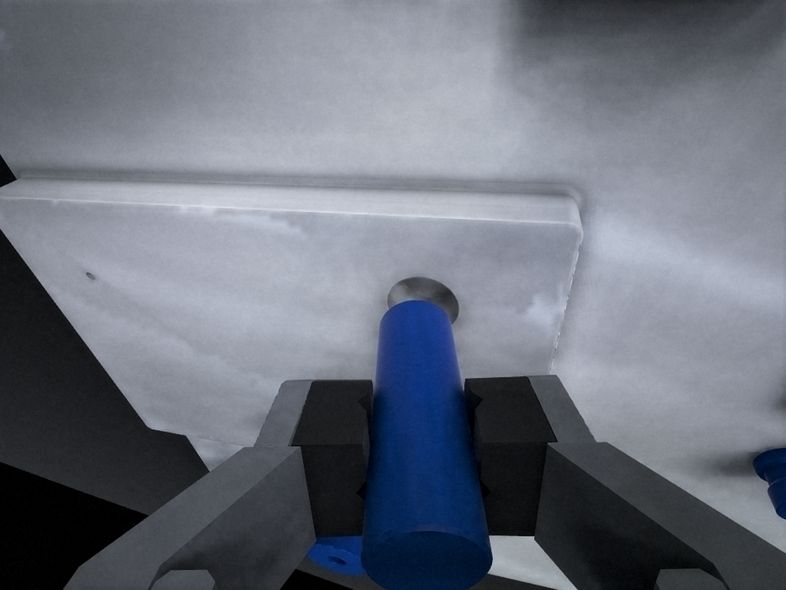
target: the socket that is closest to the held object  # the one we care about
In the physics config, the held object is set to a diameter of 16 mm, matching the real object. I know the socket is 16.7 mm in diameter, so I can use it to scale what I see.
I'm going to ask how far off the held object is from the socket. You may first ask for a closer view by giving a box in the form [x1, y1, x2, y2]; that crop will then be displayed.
[160, 210, 540, 590]
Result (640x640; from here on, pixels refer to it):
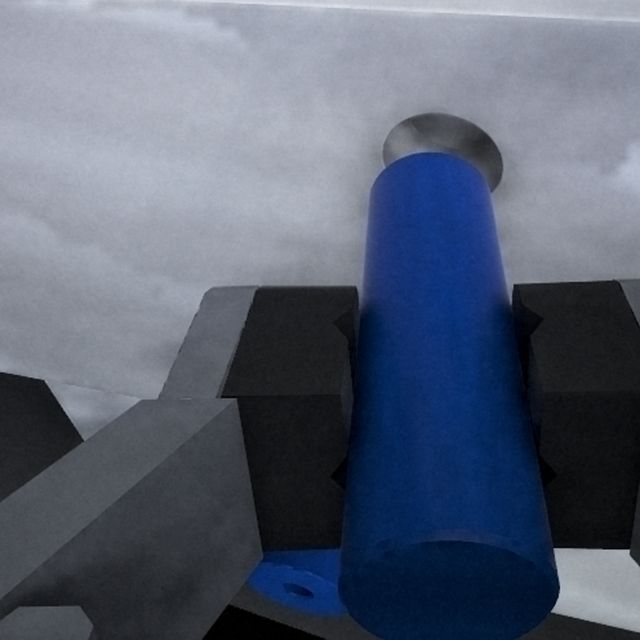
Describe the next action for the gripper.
Swing the held object's rear end 11 degrees left and 11 degrees to the far side, pivoting on its leading end. Then guide it straight in.
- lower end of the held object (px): (429, 202)
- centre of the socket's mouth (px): (441, 163)
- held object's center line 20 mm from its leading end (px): (434, 311)
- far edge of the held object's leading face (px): (418, 249)
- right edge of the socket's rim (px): (500, 179)
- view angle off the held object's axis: 36 degrees
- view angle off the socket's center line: 42 degrees
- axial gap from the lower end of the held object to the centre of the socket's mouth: 7.9 mm
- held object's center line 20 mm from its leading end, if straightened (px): (395, 326)
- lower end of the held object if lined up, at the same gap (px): (430, 202)
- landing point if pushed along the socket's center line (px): (440, 163)
